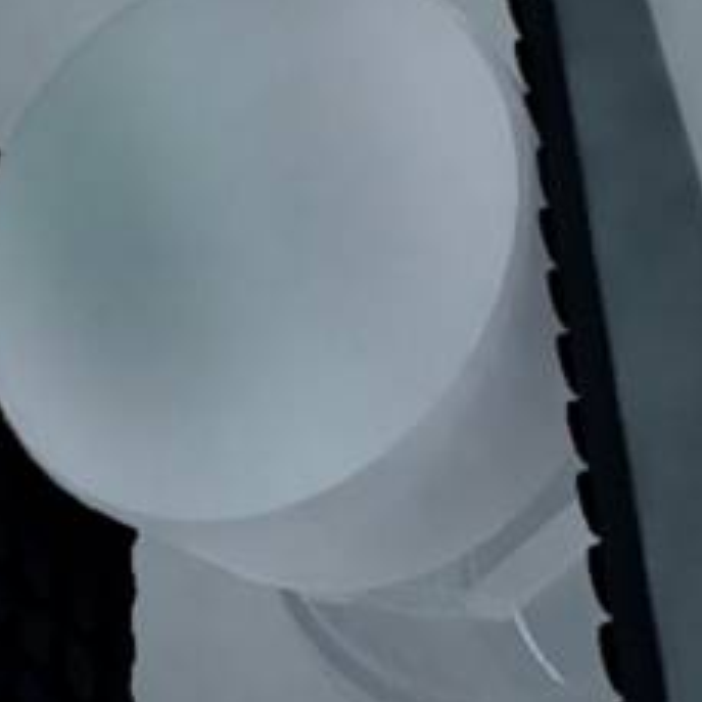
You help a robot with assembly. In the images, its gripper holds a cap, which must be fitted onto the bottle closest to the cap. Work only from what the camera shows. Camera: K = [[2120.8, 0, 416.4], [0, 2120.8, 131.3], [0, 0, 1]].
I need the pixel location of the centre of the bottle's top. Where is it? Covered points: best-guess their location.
[407, 399]
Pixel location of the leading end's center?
[363, 324]
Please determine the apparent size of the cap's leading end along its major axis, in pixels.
541
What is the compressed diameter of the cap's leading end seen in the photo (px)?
472
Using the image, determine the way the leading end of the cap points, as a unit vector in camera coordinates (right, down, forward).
[0.35, 0.38, 0.86]
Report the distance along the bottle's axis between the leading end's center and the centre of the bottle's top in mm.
Can't tell exactly when looking along the axis: roughly 0 to 13 mm. A side view would settle it.
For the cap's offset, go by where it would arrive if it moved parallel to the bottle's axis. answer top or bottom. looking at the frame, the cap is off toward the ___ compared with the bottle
top
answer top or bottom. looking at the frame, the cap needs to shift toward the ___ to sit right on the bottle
bottom
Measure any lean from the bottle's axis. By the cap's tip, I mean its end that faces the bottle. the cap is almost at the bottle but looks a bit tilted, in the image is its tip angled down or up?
its tip is angled down.
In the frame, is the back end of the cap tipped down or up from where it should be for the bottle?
up
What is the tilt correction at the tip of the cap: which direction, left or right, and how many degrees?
Left, 11°
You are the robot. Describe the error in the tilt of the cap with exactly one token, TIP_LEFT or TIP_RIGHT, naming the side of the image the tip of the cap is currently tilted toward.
TIP_RIGHT
